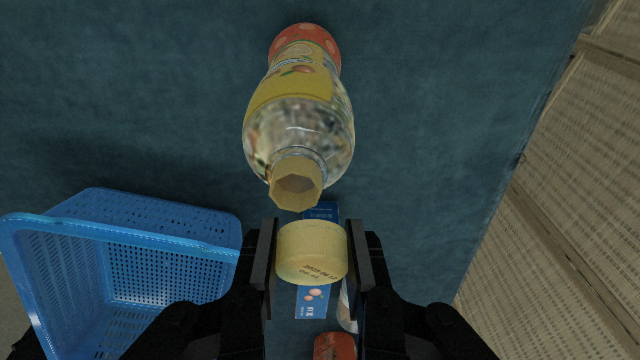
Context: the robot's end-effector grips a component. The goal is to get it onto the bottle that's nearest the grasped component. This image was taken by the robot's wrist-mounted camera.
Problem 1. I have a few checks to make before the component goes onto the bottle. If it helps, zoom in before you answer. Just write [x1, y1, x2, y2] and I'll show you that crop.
[250, 100, 430, 280]
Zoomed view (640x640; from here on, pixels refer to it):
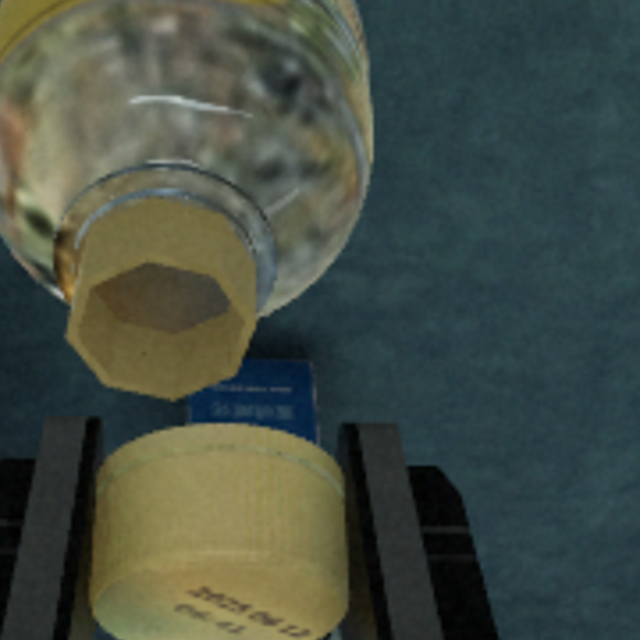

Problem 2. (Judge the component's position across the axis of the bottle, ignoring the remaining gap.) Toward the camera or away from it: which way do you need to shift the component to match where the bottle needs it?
Toward

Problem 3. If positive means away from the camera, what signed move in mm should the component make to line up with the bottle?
-9.1 mm

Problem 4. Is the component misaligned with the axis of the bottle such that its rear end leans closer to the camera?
No

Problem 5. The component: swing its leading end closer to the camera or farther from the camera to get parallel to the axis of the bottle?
Farther
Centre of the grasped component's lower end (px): [220, 486]
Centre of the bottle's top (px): [160, 330]
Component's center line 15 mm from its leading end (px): [219, 602]
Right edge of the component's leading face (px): [343, 488]
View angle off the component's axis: 62.0°

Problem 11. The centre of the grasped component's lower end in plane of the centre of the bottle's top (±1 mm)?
No
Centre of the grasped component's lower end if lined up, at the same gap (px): [153, 431]
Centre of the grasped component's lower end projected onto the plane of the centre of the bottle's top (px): [220, 383]
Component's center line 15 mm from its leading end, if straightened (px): [219, 584]
